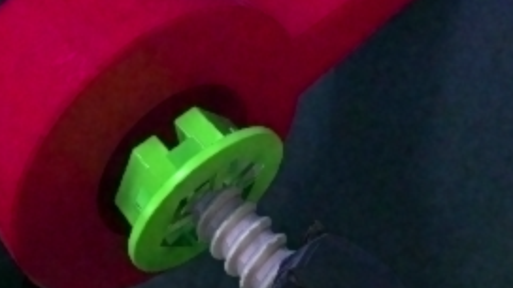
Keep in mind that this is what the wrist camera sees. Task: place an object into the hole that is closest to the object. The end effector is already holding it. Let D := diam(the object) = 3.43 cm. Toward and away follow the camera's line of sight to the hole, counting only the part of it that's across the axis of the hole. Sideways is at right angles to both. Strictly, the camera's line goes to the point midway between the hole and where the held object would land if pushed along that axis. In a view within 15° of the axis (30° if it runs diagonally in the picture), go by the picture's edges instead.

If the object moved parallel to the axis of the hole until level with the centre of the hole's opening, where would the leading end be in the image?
x=162, y=148

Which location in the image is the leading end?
x=172, y=157

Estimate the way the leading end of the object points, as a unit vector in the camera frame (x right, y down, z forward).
[-0.64, -0.62, 0.46]

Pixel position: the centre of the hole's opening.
x=178, y=162

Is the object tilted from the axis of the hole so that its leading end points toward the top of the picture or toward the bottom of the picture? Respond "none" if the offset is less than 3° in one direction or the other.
up

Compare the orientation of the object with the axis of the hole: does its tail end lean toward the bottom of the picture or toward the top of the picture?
down

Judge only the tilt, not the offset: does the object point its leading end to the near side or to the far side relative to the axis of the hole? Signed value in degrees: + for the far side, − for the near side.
-8

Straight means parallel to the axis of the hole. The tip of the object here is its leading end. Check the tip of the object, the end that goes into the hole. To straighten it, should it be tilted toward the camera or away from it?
Away from it

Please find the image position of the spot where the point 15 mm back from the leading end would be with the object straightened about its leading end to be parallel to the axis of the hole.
x=221, y=206

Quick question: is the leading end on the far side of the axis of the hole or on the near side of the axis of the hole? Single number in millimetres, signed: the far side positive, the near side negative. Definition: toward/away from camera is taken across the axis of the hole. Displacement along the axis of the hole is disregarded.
-7.6

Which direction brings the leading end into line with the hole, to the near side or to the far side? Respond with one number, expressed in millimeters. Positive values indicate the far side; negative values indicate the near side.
7.6
